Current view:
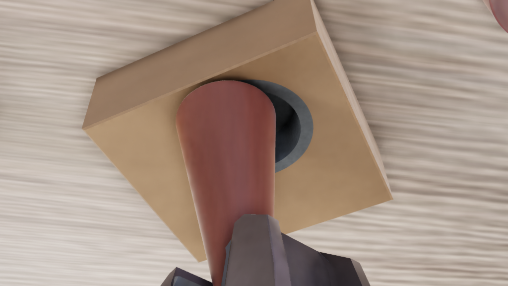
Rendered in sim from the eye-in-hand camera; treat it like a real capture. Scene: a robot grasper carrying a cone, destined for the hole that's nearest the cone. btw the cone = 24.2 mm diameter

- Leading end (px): [225, 119]
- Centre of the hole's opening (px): [249, 131]
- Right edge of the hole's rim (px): [300, 131]
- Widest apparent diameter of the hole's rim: 102 px
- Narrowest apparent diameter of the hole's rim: 78 px
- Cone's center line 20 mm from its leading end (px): [231, 179]
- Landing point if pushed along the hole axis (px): [225, 116]

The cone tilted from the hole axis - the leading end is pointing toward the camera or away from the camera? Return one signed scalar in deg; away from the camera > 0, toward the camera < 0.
-1

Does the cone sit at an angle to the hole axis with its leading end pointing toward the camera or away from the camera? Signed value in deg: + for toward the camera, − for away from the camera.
1

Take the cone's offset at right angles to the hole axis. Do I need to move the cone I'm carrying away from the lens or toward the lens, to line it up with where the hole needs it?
I need to move it away from the lens.

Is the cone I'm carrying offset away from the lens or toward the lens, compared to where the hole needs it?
It's offset toward the lens.

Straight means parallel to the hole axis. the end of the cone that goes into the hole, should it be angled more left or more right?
right

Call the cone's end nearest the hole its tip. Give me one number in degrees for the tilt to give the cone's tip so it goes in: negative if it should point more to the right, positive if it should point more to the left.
-4°
